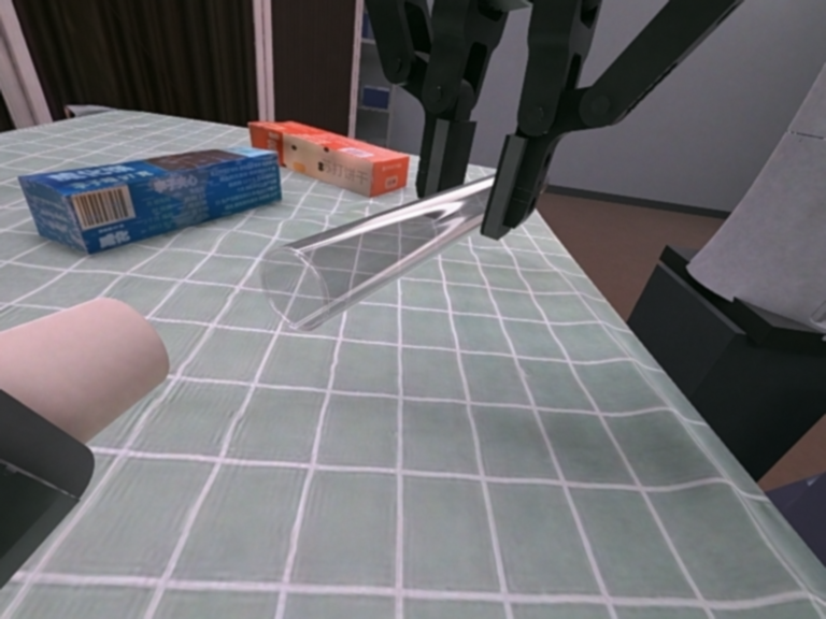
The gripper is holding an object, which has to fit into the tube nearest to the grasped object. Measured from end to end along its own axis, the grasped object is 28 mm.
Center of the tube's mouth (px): x=290, y=291
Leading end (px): x=131, y=341
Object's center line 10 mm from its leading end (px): x=61, y=380
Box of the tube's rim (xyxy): [262, 253, 321, 327]
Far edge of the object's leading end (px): x=107, y=353
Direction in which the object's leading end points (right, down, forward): [0.33, -0.44, 0.83]
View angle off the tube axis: 52.6°
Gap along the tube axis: 31.2 mm
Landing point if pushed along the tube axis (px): x=285, y=276

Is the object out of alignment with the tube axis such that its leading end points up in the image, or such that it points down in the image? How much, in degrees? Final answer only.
6.6° up

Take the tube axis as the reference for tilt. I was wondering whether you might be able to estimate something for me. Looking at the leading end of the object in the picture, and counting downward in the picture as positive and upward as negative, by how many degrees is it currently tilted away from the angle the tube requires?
-6.6°

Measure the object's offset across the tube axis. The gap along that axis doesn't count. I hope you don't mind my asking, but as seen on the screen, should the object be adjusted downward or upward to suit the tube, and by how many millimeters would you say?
Downward, 3.4 mm

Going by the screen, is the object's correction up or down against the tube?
The correction is down on the screen.

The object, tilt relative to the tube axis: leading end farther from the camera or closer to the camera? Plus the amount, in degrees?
8.9° farther

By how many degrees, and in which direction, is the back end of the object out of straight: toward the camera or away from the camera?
8.9°, toward the camera
